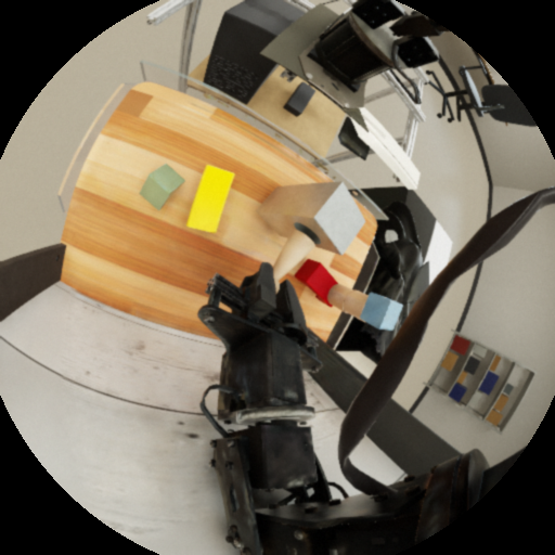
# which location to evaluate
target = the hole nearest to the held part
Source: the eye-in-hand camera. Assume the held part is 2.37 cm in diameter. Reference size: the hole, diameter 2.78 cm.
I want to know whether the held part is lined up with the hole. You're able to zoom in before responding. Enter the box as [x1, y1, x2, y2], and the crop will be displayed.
[250, 200, 360, 310]
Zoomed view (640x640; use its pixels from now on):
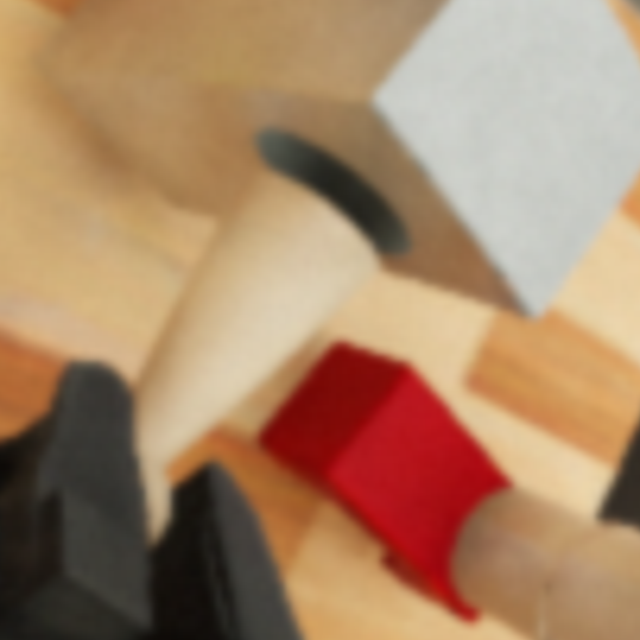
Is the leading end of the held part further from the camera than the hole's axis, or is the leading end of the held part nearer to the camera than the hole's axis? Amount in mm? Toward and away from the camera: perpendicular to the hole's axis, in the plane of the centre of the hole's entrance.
Unclear from this view: probably between 5.0 mm nearer and 8.0 mm further. I'd look again from closer, or from another side.
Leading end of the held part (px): (312, 220)
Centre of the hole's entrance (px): (332, 193)
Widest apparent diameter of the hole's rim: 193 px
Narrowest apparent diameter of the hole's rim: 59 px
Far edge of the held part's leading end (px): (300, 236)
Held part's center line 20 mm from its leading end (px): (230, 328)
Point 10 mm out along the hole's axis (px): (291, 246)
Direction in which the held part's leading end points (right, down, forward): [0.61, -0.79, 0.05]
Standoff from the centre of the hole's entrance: 4.3 mm
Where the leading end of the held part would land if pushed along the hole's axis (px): (330, 198)
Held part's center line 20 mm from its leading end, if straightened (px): (229, 327)
